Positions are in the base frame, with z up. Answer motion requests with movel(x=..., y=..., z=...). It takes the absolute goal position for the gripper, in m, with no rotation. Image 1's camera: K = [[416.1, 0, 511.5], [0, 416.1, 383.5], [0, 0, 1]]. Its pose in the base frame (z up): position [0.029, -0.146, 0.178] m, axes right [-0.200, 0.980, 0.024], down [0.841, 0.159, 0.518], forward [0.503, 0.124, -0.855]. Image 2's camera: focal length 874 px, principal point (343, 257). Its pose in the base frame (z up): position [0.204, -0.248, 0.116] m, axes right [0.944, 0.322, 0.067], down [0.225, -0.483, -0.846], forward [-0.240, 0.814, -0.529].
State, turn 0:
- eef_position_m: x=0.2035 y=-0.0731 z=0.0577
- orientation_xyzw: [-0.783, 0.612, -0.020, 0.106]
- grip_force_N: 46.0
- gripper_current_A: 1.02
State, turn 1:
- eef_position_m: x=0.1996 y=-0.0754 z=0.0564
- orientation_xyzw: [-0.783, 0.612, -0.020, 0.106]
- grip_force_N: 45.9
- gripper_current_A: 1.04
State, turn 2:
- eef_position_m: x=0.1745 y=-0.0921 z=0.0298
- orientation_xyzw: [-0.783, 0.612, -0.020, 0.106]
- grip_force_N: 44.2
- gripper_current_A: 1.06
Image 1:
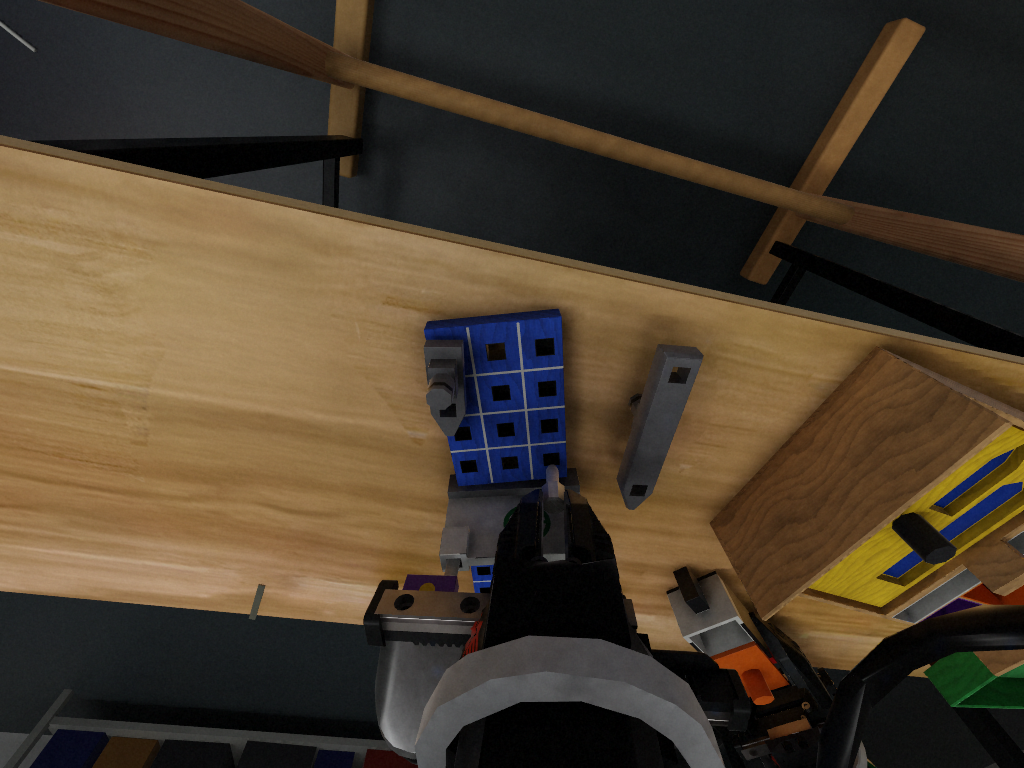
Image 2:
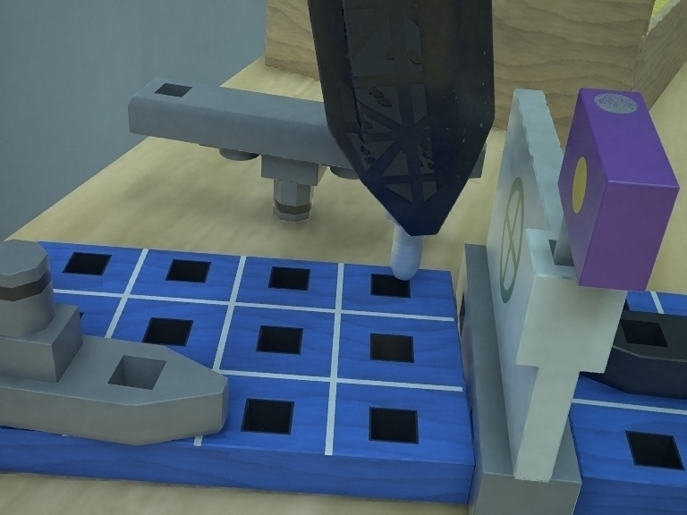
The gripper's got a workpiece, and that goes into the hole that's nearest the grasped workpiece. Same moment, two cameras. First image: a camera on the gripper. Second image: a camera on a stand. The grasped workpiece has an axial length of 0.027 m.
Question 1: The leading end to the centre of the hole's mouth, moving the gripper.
movel(x=0.1721, y=-0.0927, z=0.0268)
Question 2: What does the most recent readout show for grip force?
44.2 N
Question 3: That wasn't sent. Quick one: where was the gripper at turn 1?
x=0.1996 y=-0.0754 z=0.0564
